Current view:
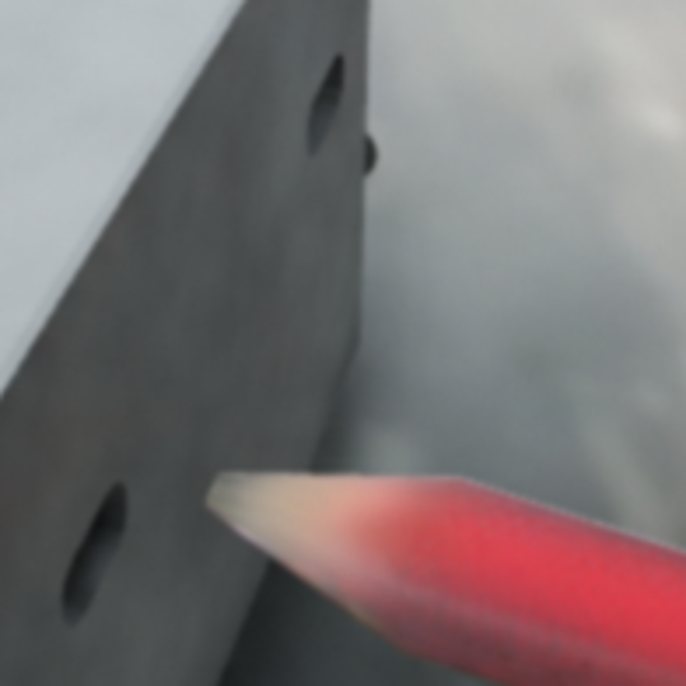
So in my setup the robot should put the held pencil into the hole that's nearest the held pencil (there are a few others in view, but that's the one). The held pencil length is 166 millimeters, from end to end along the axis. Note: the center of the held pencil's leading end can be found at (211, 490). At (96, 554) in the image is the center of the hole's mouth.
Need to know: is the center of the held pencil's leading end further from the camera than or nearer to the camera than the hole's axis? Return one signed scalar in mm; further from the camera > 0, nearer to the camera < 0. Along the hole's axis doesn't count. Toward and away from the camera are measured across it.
-1.7

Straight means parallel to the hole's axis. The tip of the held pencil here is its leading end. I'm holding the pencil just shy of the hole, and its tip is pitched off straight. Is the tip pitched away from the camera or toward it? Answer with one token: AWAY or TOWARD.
TOWARD

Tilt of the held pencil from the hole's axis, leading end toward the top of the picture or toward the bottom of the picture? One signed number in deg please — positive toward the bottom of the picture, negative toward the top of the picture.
-4

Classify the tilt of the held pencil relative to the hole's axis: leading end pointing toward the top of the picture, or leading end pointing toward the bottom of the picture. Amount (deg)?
4 deg up

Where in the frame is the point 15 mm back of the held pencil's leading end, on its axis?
(431, 563)

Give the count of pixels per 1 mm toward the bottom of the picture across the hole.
15.1

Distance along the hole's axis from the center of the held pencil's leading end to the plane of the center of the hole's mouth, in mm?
7.0 mm

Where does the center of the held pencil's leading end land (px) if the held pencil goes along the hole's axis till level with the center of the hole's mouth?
(109, 466)
